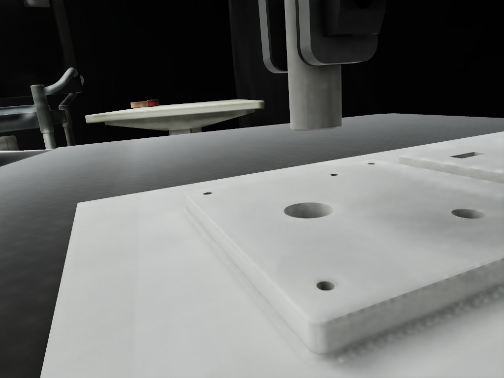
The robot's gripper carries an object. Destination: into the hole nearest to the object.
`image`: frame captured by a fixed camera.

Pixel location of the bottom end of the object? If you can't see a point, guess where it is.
(316, 128)
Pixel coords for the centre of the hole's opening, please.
(308, 209)
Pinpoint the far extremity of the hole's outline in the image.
(308, 202)
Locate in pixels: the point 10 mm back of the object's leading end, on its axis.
(314, 95)
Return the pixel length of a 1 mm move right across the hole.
2.9
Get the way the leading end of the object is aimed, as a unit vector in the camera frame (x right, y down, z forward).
[0.08, 0.97, 0.25]
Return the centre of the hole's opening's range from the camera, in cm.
12.7 cm
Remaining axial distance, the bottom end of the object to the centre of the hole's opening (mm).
28.6 mm
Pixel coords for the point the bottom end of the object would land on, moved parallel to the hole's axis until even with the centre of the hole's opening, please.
(318, 212)
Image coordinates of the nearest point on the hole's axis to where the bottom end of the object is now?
(305, 127)
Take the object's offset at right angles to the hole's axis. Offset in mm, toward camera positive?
3.6 mm
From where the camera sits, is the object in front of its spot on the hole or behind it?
in front
